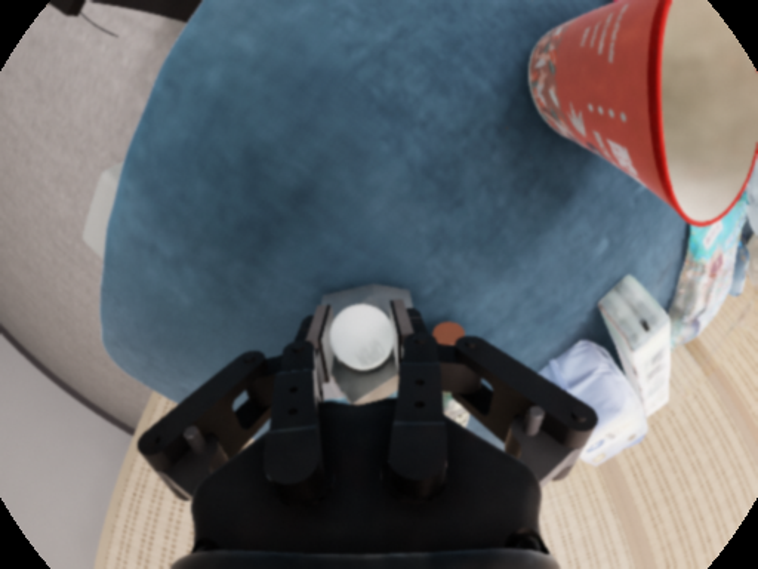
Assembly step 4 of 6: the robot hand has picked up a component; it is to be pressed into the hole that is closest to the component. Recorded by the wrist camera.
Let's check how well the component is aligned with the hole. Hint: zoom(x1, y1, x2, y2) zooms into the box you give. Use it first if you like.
zoom(300, 270, 450, 420)
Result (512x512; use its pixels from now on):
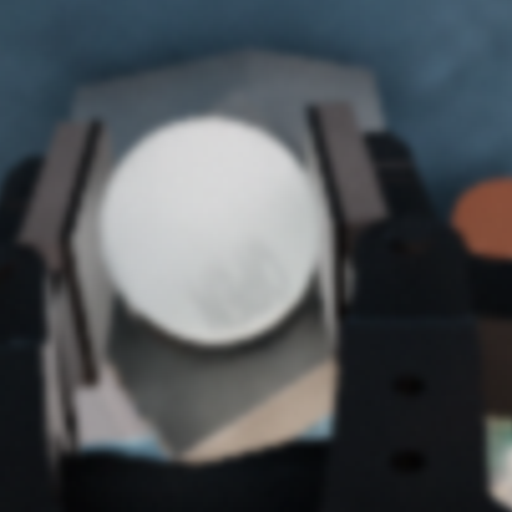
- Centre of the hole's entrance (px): (221, 267)
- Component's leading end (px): (215, 241)
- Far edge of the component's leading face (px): (187, 146)
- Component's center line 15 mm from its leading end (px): (208, 225)
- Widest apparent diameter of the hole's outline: 202 px
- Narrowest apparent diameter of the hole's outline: 172 px
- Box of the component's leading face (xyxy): [114, 142, 317, 342]
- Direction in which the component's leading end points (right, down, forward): [0.01, 0.32, 0.95]
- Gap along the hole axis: 7 mm
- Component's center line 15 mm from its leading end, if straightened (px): (199, 185)
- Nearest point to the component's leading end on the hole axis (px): (214, 242)
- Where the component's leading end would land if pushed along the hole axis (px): (222, 265)
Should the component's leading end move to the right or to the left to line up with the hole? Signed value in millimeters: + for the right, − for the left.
0
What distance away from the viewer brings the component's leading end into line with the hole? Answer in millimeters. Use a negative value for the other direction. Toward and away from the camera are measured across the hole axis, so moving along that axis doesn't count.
0
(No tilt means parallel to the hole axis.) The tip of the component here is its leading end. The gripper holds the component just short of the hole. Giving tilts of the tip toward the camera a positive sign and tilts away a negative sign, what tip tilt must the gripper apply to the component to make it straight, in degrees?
+24°
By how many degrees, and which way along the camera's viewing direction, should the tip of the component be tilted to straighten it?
24° toward the camera
